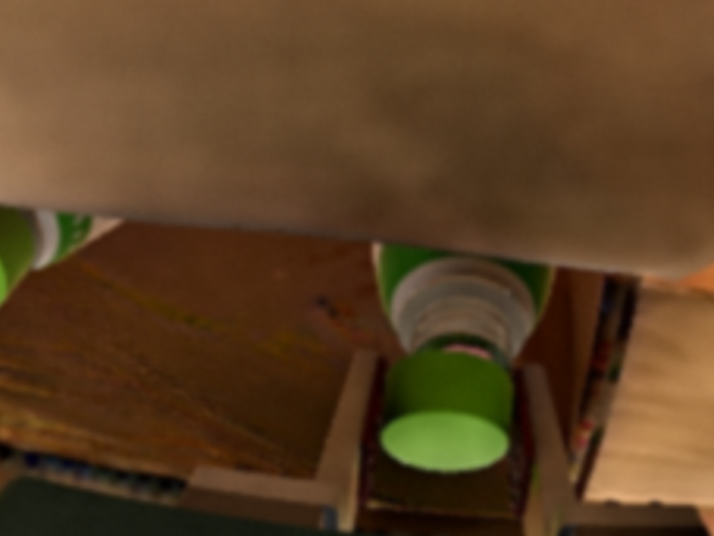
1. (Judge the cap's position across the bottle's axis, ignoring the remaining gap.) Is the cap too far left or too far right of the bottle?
left
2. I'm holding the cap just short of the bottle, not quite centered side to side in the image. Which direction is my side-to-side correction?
Rightward.
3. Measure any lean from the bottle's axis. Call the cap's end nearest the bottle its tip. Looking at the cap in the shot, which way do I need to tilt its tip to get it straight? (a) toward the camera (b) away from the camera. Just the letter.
b
